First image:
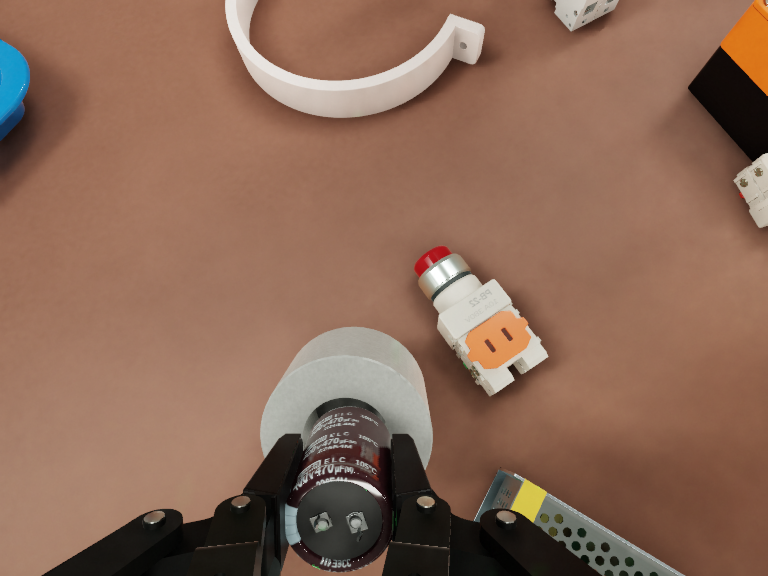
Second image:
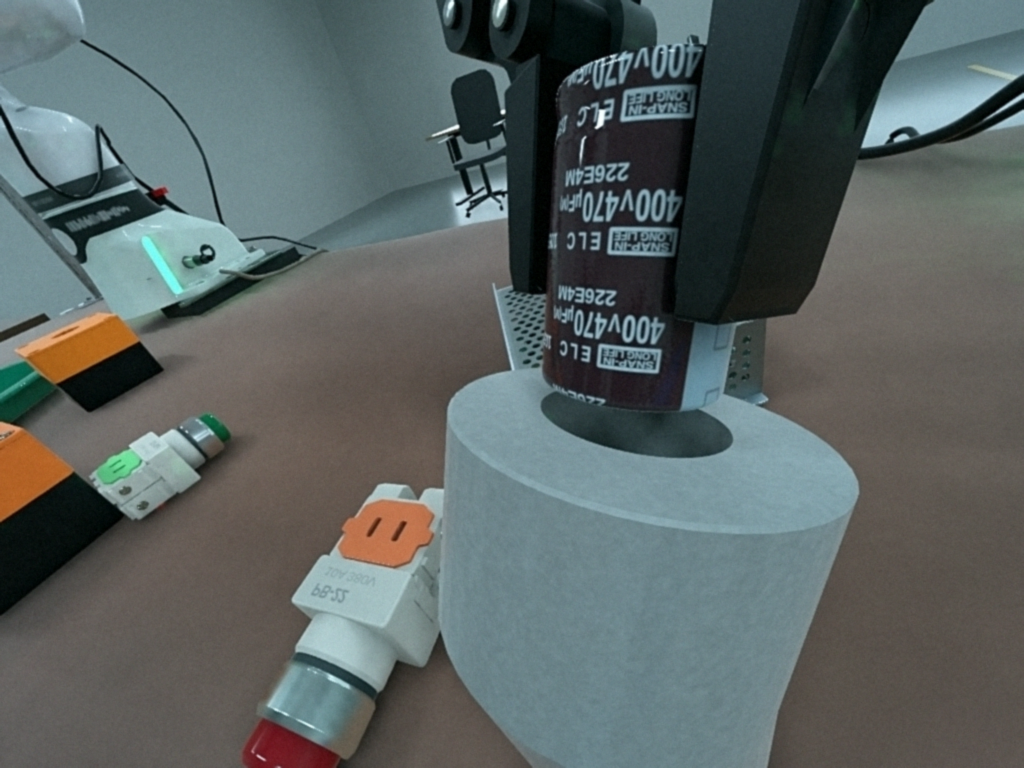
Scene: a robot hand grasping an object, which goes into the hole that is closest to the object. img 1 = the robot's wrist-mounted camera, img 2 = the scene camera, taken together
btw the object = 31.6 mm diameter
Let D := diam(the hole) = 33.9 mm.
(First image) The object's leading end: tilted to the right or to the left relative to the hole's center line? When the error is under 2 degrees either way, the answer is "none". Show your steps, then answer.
Leading end at (349, 445)
50 mm back along its center line: (337, 531)
If it were straight, that would be at (332, 539)
The difference has a component of 3.2 px to the right
At about 3.69 px/mm, that's 3.2 / 3.69 = 0.9 mm
Its tail end leans asin(0.9 / 50) = 1° that way, so its leading end points to the left
Answer: none
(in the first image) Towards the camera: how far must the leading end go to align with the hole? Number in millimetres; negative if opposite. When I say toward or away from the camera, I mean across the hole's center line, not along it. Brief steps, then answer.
The first image: leading end at (349, 445), hole at (346, 438)
The second image: leading end at (627, 383), hole at (631, 415)
Let g be the gap along the axis, d the offset away from the first image's camera, and s the offset to the right in the first image
s ≈ 1.9 mm
In the first image it looks 2.1 mm out along the axis: 0.48 g + 0.88 d - 0.01 s = 2.1
In the second image it looks 5.6 mm out along the axis: 0.95 g + 0.22 d + 0.24 s = 5.6
Solving: g = 5.6 mm, d = -0.6 mm
Answer: -0.6
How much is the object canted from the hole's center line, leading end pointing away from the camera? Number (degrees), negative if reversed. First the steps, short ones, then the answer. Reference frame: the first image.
If it were straight, the object would be seen about 29° from end-on
It's seen about 26° from end-on
Its tail end leans 29 - 26 = 3° nearer to the camera, so its leading end points further from the camera
Answer: 3
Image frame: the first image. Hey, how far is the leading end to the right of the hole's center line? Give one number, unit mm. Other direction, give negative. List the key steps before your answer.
Leading end at (349, 445), hole at (346, 438)
Gap along the axis ≈ 5.6 mm
Pushed straight in, it lands at (351, 438)
Its miss has a component of 4.8 px to the right
Scale that way ≈ 2.57 px/mm
Offset = 4.8 / 2.57 = 1.9 mm
Answer: 1.9
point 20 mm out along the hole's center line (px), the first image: (340, 467)
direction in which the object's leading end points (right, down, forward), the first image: [-0.01, -0.13, 0.99]
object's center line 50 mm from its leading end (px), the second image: (665, 61)
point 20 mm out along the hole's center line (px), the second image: (651, 306)
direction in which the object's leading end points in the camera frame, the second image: [-0.03, 0.95, 0.30]
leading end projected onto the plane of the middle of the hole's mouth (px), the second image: (622, 411)
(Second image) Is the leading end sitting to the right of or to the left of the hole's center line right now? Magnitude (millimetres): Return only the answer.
left, 1.8 mm
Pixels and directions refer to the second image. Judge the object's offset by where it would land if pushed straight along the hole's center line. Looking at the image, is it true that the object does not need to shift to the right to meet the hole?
No
